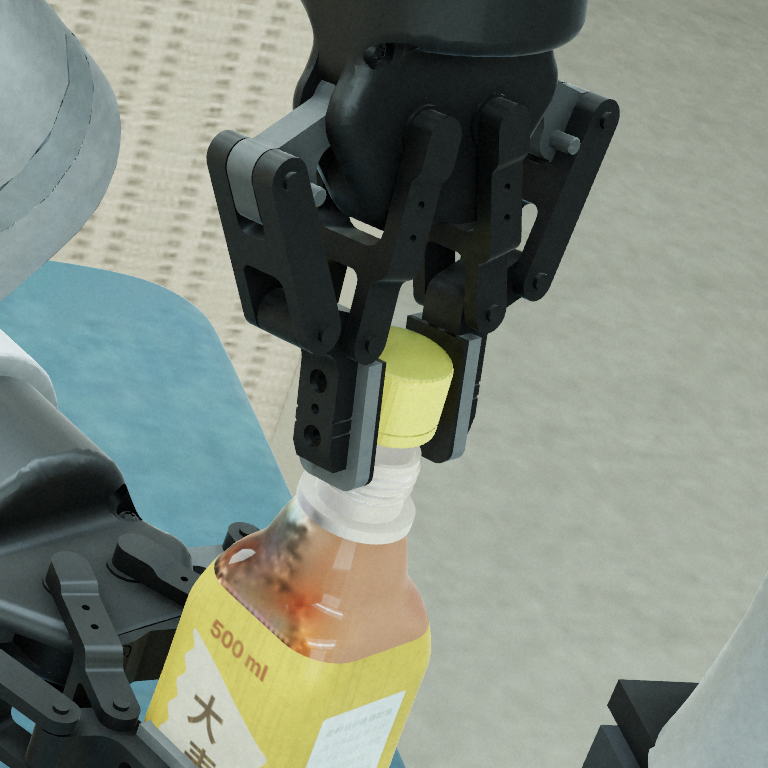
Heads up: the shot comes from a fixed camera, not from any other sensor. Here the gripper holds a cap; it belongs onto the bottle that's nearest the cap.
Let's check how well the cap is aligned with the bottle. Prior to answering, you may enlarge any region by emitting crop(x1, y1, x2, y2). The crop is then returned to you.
crop(310, 310, 510, 510)
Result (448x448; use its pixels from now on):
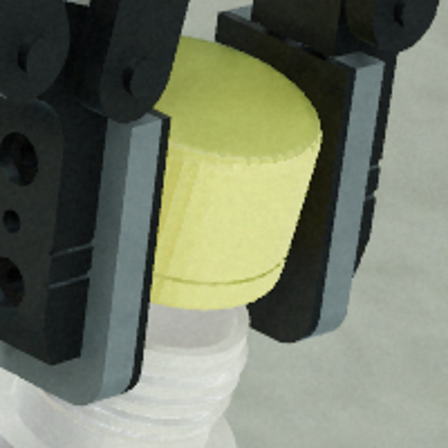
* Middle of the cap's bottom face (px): (157, 241)
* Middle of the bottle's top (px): (152, 295)
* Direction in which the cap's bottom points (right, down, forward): [-0.26, 0.83, 0.49]
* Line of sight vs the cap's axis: 60.2°
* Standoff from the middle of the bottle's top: 7 mm
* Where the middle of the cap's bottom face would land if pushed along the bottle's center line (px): (141, 286)
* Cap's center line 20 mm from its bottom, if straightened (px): (206, 106)
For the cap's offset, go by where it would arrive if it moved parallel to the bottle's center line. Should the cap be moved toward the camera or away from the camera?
toward the camera
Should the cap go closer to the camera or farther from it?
Closer
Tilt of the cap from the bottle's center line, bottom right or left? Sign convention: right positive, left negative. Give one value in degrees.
2.5
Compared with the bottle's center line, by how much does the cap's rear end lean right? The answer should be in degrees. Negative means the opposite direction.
-2.5
